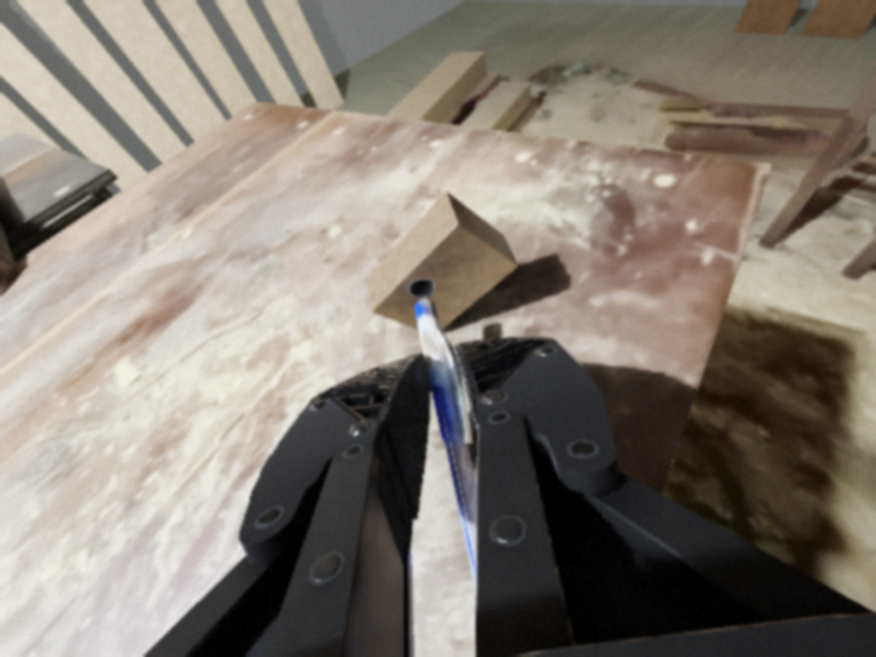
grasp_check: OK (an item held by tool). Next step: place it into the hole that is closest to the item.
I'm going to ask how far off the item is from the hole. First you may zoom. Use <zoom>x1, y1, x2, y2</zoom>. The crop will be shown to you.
<zoom>340, 230, 520, 410</zoom>
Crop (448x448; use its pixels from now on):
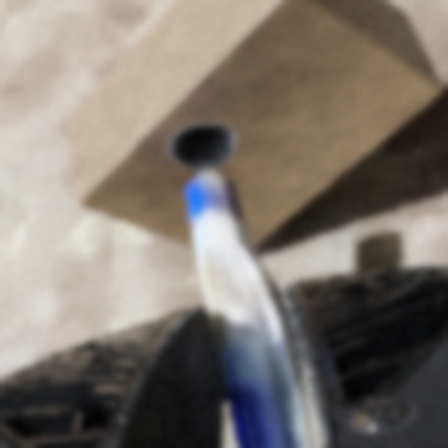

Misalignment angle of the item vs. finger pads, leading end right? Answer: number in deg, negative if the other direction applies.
-1

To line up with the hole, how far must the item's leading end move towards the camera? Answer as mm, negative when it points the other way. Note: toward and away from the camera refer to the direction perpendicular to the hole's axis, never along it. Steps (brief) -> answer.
Leading end at (209, 179), hole at (202, 147)
Gap along the axis ≈ 6.1 mm
Pushed straight in, it lands at (203, 154)
Its miss has a component of 6.8 px farther from the camera
Scale that way ≈ 3.84 px/mm
Offset = 6.8 / 3.84 = 1.8 mm
So: 1.8

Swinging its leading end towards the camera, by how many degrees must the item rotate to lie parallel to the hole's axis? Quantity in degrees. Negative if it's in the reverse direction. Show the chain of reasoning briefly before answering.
If it were straight, the item would be seen about 48° from end-on
It's seen about 60° from end-on
Its back end leans 60 - 48 = 12° farther from the camera, so its leading end points closer to the camera
So: -12
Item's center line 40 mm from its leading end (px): (256, 394)
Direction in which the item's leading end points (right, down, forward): [-0.20, -0.88, 0.43]
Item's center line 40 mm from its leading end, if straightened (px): (255, 374)
